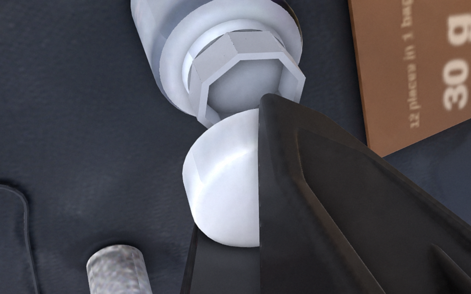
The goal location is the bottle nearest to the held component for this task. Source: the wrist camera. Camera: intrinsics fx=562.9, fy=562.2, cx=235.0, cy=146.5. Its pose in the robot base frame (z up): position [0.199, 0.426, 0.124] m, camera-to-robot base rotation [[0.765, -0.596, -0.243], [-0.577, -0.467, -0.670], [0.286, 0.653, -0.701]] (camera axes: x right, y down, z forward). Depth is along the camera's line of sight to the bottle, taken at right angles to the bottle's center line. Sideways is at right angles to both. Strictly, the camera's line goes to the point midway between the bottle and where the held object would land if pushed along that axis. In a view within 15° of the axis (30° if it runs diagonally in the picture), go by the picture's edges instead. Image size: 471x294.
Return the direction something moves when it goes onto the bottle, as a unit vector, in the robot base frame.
[0.00, 0.00, -1.00]
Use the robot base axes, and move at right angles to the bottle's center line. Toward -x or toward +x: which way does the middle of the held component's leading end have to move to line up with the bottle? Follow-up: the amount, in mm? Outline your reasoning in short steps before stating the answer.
Move to the right ≈ 4.9 mm, along [0.96, -0.29, 0.00]
Move further from the camera ≈ -6.6 mm, along [-0.29, -0.96, 0.00]
x: 4.9 × 0.96 + -6.6 × -0.29 = 6.6 mm
Final answer: 6.6 mm +x
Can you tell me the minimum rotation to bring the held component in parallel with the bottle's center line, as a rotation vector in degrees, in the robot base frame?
[1, 2, 0]
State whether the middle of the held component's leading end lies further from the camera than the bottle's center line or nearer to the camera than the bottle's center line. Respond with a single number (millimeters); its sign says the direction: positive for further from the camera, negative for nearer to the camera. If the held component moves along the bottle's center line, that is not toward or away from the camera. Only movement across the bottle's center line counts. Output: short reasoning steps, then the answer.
Leading end at [251, 158], bottle at [251, 99]
Gap along the axis ≈ 7.7 mm
Pushed straight on, it lands at [240, 132]
Its miss has a component of 24.9 px further from the camera
Scale that way ≈ 3.76 px/mm
Offset = 24.9 / 3.76 = 6.6 mm
Final answer: 6.6
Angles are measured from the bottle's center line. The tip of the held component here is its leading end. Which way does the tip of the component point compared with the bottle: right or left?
Right
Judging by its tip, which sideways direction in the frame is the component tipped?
Right
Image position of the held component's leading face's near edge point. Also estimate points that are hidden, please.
[227, 110]
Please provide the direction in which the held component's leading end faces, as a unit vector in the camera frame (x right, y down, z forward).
[-0.25, -0.67, 0.70]
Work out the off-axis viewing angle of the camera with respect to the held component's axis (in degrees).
47
